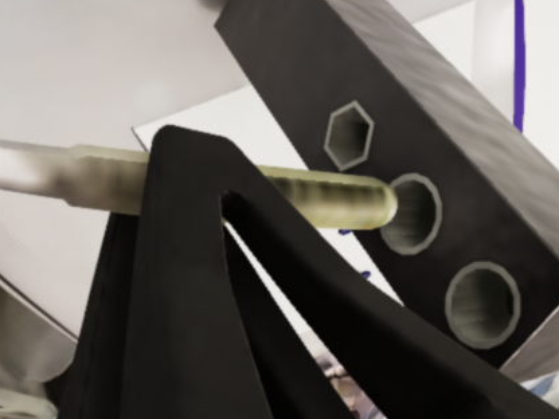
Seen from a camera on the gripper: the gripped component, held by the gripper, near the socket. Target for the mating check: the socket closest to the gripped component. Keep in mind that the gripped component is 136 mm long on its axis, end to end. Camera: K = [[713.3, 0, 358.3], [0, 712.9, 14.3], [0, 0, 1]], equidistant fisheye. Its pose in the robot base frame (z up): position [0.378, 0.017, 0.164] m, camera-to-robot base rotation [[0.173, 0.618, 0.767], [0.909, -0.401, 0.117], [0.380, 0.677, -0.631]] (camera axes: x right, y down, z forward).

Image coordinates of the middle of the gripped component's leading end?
(384, 204)
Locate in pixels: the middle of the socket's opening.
(408, 214)
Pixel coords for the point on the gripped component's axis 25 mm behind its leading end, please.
(301, 199)
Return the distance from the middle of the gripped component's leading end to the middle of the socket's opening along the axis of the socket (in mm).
5.7
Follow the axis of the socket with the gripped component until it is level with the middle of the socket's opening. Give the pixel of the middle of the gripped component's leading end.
(402, 205)
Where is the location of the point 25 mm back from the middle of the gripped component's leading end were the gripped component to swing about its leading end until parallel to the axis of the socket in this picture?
(296, 197)
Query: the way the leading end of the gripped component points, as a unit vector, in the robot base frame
[0.81, 0.59, -0.04]
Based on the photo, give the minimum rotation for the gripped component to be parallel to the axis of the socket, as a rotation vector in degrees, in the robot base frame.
[1, -2, 2]
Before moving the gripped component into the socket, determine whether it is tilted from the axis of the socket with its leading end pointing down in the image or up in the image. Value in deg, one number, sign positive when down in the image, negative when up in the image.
0
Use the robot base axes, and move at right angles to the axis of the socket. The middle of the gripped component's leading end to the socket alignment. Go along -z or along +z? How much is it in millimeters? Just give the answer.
2.7 mm +z
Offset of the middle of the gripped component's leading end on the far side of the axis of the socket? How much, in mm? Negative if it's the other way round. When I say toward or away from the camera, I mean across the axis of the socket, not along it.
2.1
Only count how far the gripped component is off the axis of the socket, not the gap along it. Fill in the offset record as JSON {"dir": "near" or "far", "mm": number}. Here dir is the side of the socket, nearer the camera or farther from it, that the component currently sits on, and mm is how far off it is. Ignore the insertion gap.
{"dir": "far", "mm": 2.1}
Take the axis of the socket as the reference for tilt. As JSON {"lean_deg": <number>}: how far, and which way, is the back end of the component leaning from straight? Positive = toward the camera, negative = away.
{"lean_deg": 3}
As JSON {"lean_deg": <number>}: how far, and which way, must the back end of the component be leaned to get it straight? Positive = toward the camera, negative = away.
{"lean_deg": -3}
